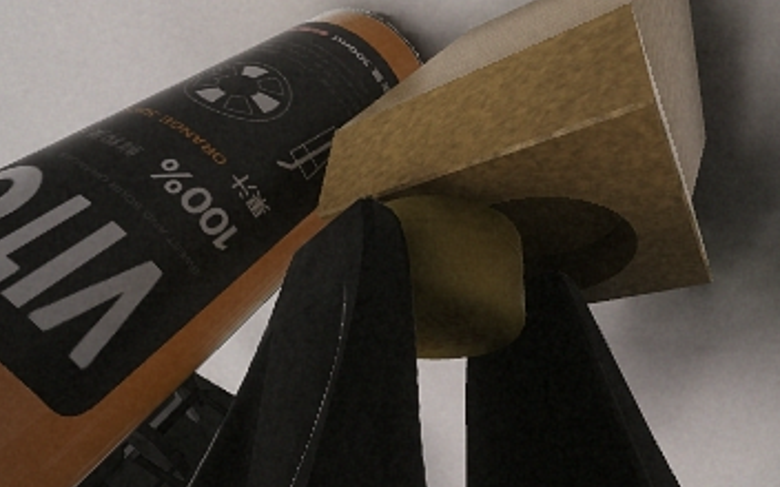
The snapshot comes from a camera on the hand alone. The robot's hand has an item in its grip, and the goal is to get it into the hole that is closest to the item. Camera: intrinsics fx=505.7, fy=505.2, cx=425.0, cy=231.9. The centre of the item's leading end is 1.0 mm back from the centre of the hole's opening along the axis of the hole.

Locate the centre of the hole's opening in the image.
(536, 254)
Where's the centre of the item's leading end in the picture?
(433, 246)
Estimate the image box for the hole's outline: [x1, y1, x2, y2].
[441, 196, 637, 295]
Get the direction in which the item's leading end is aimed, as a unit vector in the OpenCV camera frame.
[0.02, -0.84, 0.54]
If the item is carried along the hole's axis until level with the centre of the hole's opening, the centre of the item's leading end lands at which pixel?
(433, 241)
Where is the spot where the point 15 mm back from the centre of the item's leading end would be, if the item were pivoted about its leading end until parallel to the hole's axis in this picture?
(427, 324)
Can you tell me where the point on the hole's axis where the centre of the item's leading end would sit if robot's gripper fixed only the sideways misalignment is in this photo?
(536, 258)
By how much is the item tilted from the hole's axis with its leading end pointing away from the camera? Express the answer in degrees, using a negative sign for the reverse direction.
-1
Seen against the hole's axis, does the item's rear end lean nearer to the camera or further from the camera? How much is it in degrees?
further, 1 degree
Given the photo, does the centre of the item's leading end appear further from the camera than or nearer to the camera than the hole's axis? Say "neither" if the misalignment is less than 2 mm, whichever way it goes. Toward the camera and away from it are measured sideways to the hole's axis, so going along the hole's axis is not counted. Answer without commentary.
nearer
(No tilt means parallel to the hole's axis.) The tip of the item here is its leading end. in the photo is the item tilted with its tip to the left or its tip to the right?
left
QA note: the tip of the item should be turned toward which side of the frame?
Right
